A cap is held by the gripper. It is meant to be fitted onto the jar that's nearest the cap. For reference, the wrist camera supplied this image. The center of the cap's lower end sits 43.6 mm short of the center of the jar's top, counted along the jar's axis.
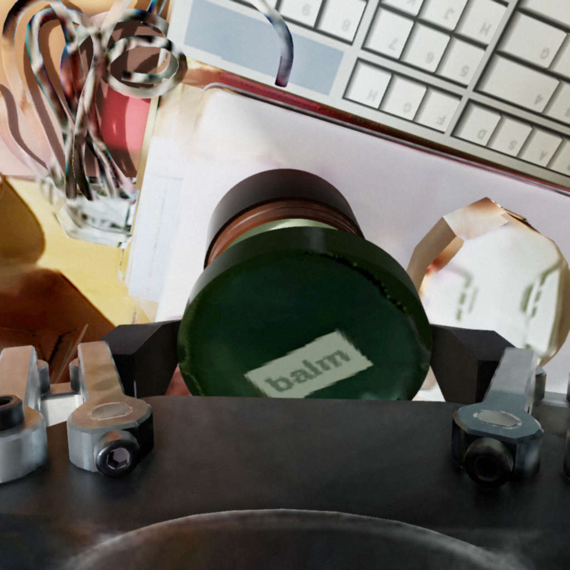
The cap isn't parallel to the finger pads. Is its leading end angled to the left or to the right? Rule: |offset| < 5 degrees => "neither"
neither
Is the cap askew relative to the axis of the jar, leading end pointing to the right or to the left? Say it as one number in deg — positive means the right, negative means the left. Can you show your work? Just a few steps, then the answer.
Leading end at [303, 332]
10 mm back along its center line: [303, 351]
If it were straight, that would be at [306, 351]
The difference has a component of 2.7 px to the left
At about 3.06 px/mm, that's 2.7 / 3.06 = 0.9 mm
Its rear end leans asin(0.9 / 10) = 5° that way, so its leading end points to the right
Answer: +5
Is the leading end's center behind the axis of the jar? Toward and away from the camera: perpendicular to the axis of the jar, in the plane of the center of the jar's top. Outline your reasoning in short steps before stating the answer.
Leading end at [303, 332], jar at [291, 292]
Gap along the axis ≈ 43.6 mm
Pushed straight on, it lands at [291, 267]
Its miss has a component of 24.6 px toward the viewer
Scale that way ≈ 2.0 px/mm
Offset = 24.6 / 2.0 = 12.3 mm
Answer: no
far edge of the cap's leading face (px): [316, 414]
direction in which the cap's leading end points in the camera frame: [0.01, -0.54, 0.84]
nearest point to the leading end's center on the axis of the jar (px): [302, 360]
